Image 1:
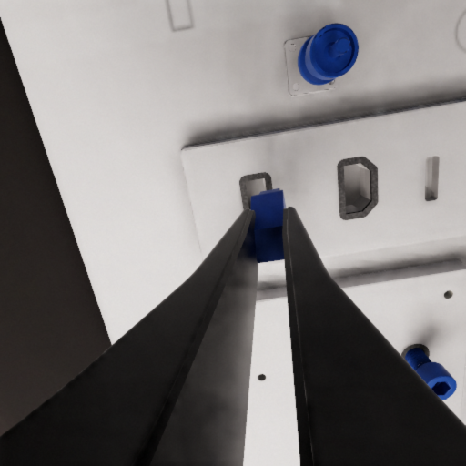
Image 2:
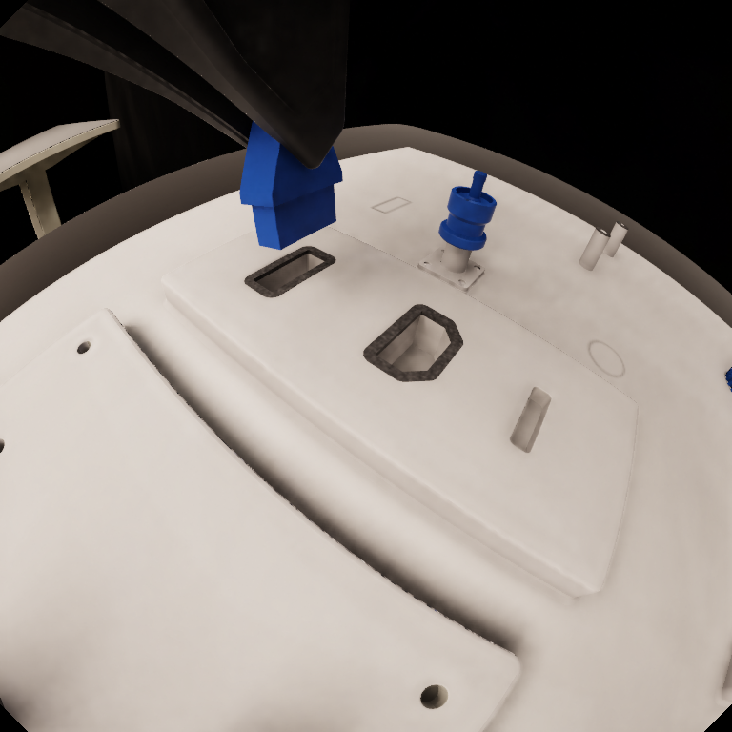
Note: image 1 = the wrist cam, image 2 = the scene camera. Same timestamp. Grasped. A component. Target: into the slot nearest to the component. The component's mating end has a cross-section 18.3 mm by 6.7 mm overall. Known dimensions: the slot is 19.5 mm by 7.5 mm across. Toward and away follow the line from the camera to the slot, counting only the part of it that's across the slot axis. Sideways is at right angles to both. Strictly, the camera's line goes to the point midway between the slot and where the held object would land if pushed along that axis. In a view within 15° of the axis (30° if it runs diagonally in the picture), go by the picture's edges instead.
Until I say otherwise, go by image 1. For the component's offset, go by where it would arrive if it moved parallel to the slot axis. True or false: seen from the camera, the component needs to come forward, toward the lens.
True
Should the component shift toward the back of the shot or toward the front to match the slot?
Toward the front
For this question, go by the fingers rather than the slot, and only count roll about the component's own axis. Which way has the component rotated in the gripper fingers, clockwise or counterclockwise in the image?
Counterclockwise
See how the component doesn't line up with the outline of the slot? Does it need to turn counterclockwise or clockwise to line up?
clockwise
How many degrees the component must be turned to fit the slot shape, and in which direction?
3.7° clockwise
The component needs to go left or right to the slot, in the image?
Left
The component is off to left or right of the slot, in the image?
Right
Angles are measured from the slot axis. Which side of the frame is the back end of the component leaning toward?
Left
